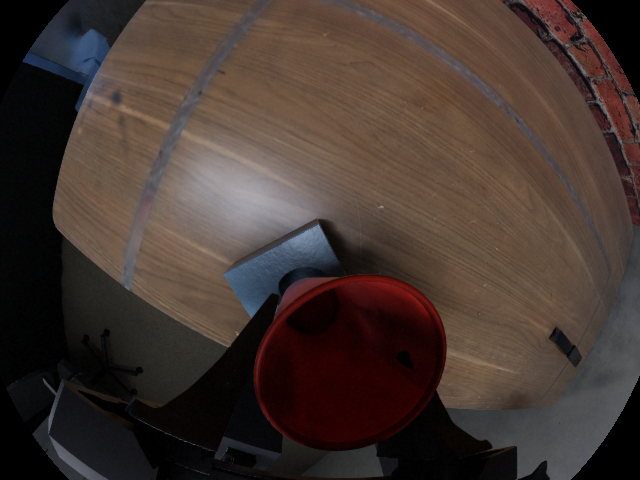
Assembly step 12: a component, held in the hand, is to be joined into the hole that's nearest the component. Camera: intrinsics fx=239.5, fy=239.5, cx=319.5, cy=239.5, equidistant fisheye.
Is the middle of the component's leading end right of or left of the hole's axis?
right
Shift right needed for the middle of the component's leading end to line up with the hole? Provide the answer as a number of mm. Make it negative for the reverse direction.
-2.7
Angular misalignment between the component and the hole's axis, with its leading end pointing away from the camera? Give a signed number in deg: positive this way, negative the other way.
15.0
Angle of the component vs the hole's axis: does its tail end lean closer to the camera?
yes
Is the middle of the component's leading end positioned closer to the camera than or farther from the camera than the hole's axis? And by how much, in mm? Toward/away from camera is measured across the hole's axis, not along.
4.2 mm farther
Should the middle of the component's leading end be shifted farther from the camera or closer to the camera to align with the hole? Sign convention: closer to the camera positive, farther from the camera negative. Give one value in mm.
4.2
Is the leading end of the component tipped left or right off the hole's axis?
left
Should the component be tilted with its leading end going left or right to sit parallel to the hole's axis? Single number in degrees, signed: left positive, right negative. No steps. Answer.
-7.0
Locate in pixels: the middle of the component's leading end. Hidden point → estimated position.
[309, 305]
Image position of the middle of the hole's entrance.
[306, 296]
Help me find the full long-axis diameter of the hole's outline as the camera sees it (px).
61
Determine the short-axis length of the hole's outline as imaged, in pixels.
55
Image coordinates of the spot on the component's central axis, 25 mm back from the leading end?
[314, 311]
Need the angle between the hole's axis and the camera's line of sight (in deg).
24.3
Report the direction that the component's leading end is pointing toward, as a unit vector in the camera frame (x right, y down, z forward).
[-0.17, 0.07, 0.98]
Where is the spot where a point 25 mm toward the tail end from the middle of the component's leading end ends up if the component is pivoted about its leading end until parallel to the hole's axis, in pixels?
[310, 319]
